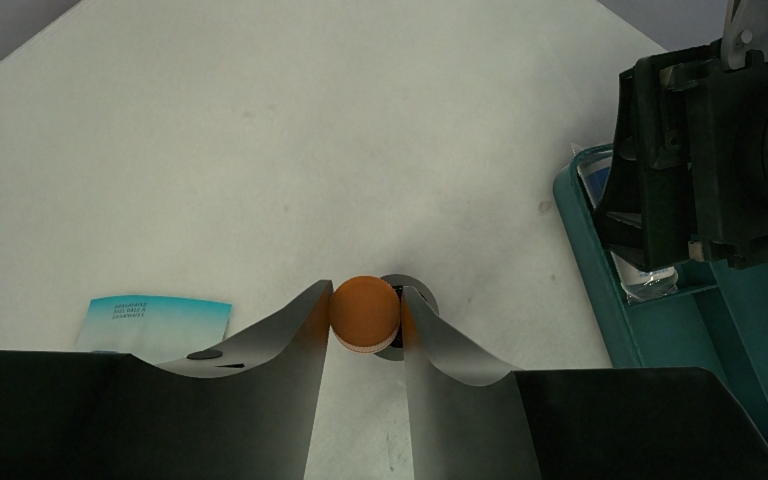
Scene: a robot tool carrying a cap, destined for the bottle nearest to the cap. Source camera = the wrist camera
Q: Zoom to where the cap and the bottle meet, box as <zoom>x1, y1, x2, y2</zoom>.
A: <zoom>220, 180, 460, 420</zoom>
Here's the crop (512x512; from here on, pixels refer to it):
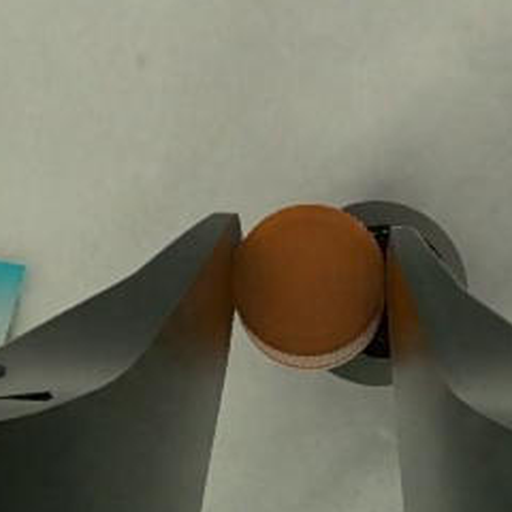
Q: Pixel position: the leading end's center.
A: [311, 295]
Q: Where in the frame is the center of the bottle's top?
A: [391, 289]
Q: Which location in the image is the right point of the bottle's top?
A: [450, 289]
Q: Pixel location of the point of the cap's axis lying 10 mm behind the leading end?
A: [309, 284]
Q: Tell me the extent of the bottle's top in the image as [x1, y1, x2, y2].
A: [333, 231, 449, 349]
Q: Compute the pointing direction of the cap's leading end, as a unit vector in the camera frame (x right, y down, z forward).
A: [-0.01, 0.41, 0.91]
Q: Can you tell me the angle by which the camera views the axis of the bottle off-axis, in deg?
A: 5.6°
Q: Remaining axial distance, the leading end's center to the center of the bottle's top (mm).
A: Unclear when looking along the axis: roughly 0 to 12 mm. A look from the side would help.
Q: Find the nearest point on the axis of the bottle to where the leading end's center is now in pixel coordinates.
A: [393, 289]
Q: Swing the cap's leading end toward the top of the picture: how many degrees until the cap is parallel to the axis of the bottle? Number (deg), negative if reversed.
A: 12.1
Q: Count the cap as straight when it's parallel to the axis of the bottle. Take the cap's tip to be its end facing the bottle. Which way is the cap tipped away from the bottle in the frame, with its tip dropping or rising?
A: dropping
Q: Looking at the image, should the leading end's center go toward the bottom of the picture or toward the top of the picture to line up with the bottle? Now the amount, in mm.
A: up, 1.2 mm
